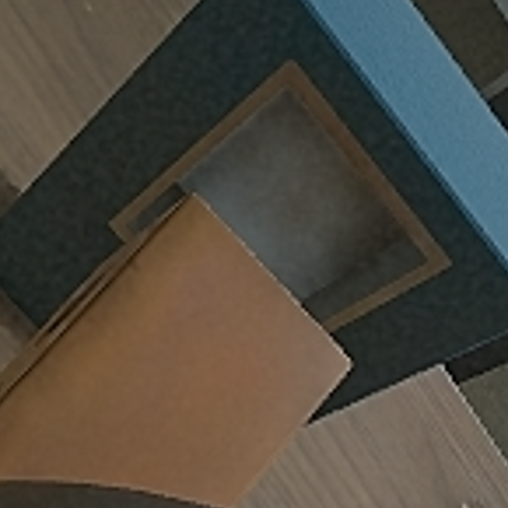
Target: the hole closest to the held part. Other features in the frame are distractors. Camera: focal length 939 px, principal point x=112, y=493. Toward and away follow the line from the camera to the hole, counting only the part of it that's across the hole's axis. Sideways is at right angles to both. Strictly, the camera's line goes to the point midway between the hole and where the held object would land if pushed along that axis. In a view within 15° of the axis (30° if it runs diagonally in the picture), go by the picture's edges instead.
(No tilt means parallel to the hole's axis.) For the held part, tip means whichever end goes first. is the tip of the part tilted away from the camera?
no
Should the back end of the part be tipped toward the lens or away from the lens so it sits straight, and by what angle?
Toward the lens, 24°
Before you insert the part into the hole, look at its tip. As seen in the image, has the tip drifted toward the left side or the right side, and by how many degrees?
The right side, 3 degrees
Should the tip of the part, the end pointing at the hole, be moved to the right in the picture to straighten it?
No
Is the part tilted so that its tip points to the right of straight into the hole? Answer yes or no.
yes
